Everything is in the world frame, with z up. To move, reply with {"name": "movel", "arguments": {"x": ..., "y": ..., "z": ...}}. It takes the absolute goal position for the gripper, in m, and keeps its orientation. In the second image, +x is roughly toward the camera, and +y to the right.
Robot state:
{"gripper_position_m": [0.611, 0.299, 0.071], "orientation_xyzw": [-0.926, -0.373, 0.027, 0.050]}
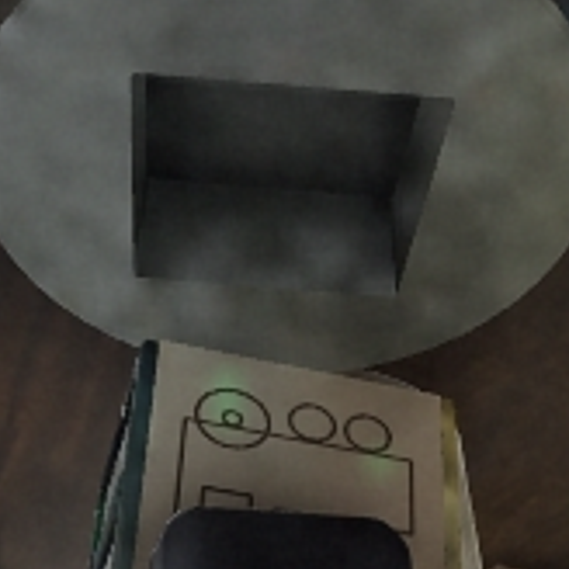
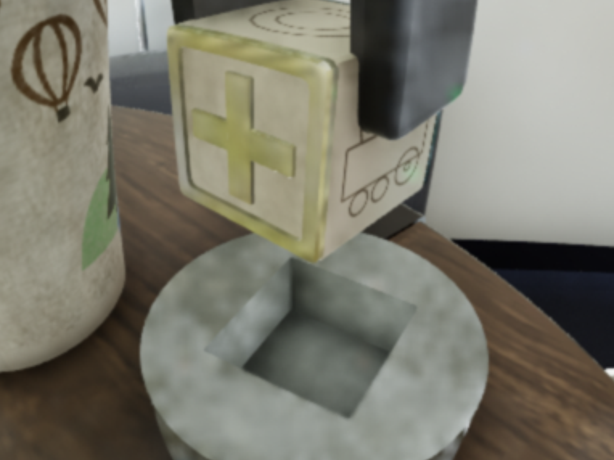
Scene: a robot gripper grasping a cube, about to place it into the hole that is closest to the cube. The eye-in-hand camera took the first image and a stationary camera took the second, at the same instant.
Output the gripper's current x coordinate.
0.611

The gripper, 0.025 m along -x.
{"name": "movel", "arguments": {"x": 0.586, "y": 0.299, "z": 0.071}}

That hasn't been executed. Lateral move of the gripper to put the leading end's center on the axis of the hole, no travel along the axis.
{"name": "movel", "arguments": {"x": 0.613, "y": 0.302, "z": 0.071}}
